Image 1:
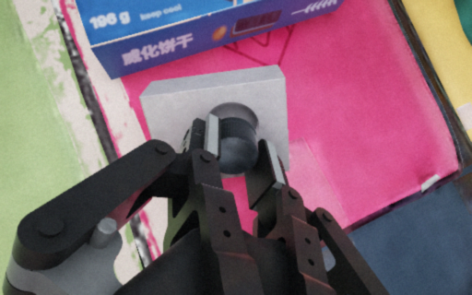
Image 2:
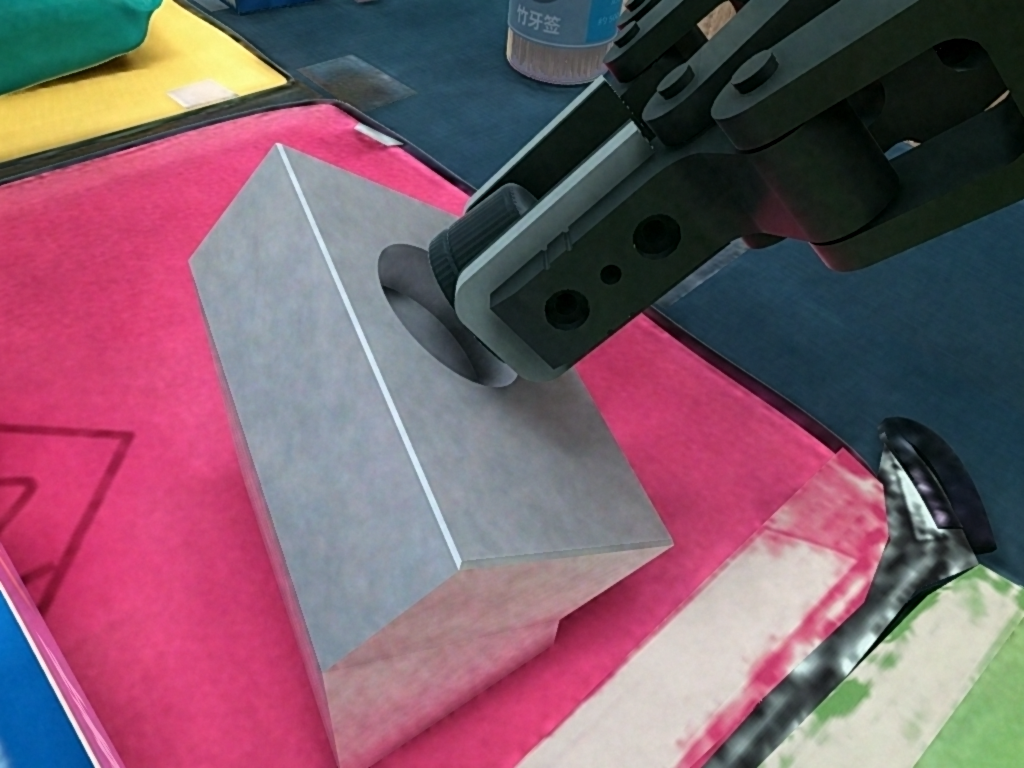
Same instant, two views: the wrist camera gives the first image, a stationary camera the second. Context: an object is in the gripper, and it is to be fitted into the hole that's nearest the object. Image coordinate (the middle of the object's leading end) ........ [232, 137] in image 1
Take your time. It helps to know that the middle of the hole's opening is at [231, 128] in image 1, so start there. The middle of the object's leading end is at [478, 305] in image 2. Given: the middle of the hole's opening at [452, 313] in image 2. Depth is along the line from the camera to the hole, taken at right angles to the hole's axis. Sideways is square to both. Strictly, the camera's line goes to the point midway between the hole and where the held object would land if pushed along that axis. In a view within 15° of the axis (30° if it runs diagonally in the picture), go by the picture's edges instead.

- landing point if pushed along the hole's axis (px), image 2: [466, 316]
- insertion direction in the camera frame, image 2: [-0.67, 0.59, 0.44]
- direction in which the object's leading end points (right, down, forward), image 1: [-0.01, -0.63, 0.78]
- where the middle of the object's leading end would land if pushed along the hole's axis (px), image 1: [232, 134]
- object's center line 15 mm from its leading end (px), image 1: [232, 153]
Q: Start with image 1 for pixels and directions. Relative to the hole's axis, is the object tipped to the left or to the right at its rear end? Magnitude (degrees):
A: 0 degrees
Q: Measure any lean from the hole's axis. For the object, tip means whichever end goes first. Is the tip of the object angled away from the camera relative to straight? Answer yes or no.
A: no
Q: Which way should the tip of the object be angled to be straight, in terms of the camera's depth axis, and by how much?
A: Away from the camera, 10°
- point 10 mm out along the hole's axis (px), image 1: [231, 136]
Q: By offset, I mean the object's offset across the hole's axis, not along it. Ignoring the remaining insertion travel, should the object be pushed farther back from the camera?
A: No.
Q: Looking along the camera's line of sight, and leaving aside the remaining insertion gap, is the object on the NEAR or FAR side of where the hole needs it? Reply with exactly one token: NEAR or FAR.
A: FAR
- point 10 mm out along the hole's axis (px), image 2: [489, 276]
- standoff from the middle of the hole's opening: 3.3 mm
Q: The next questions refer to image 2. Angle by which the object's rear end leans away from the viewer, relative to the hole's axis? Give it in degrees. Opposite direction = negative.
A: 8
